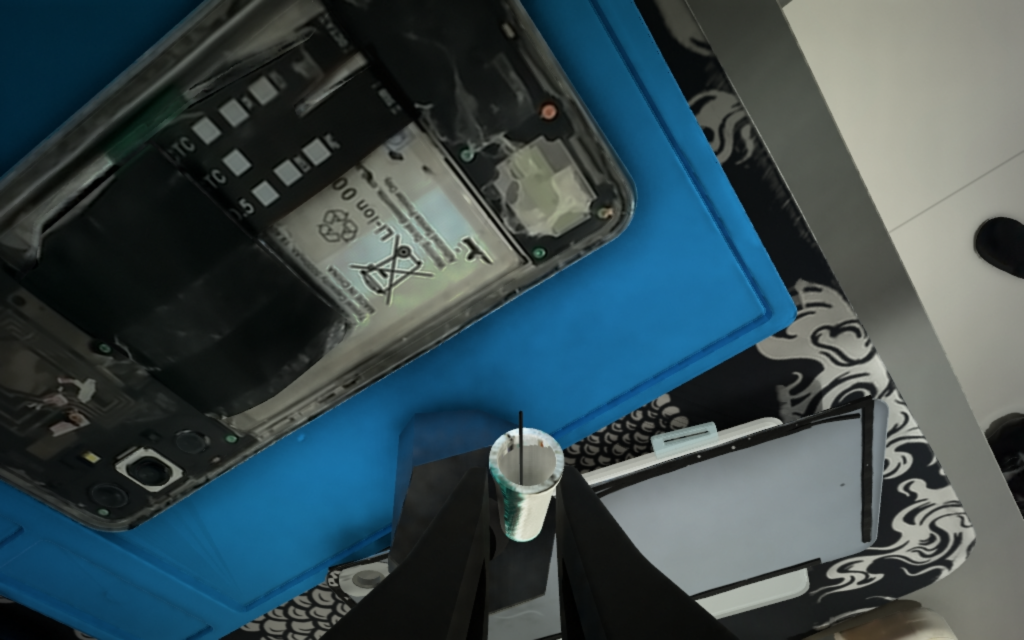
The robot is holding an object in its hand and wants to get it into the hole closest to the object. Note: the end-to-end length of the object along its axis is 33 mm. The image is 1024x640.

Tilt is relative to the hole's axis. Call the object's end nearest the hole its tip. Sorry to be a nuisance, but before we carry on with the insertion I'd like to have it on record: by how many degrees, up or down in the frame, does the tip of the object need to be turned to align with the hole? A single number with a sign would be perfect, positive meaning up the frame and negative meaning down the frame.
+16°
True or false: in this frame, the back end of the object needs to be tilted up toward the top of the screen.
False
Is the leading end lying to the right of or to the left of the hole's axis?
Right
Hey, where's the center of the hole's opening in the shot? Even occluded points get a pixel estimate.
[478, 528]
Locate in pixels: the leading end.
[521, 523]
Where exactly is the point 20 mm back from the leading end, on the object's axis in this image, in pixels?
[525, 464]
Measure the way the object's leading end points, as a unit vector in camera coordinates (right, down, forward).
[-0.02, 0.69, 0.72]
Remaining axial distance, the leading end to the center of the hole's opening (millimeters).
Hard to tell from nearly end-on: about 0 to 14 mm. A look from the side would settle it.
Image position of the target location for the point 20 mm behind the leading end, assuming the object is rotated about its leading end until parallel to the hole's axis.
[544, 499]
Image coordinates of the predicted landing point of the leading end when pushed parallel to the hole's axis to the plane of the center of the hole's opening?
[514, 530]
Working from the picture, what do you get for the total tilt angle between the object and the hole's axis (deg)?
18
